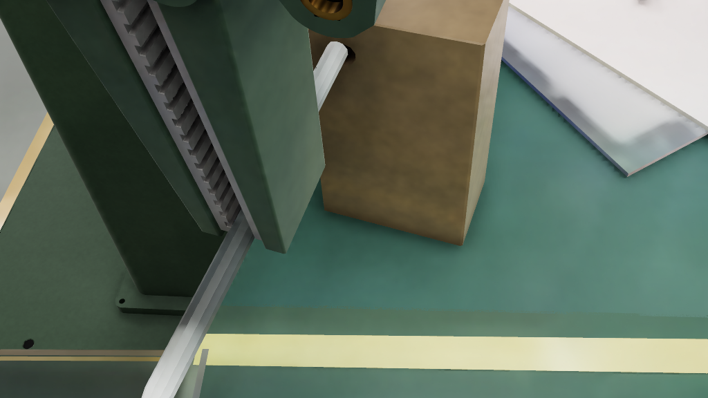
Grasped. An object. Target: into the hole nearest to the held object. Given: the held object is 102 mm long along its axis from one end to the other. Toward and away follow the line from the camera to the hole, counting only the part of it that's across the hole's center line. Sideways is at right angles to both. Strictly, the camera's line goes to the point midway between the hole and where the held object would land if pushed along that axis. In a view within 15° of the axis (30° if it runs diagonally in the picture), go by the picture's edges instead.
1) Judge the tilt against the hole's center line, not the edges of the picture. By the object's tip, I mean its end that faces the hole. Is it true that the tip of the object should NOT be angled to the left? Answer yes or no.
yes
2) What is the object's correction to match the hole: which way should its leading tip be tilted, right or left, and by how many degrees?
Right, 3.1 degrees
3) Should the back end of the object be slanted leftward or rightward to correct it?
It should be slanted leftward.
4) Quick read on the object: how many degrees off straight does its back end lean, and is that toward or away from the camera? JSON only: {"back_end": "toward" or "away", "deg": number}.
{"back_end": "away", "deg": 5.5}
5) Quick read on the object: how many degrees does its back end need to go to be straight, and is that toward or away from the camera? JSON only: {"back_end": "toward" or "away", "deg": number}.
{"back_end": "toward", "deg": 5.5}
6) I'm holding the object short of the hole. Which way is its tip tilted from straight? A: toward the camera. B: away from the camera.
A
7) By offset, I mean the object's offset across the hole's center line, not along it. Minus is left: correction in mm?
2 mm
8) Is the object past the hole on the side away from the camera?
No
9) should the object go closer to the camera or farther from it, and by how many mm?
farther from the camera, 4 mm
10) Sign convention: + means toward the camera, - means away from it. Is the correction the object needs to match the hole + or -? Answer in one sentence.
The correction is -.
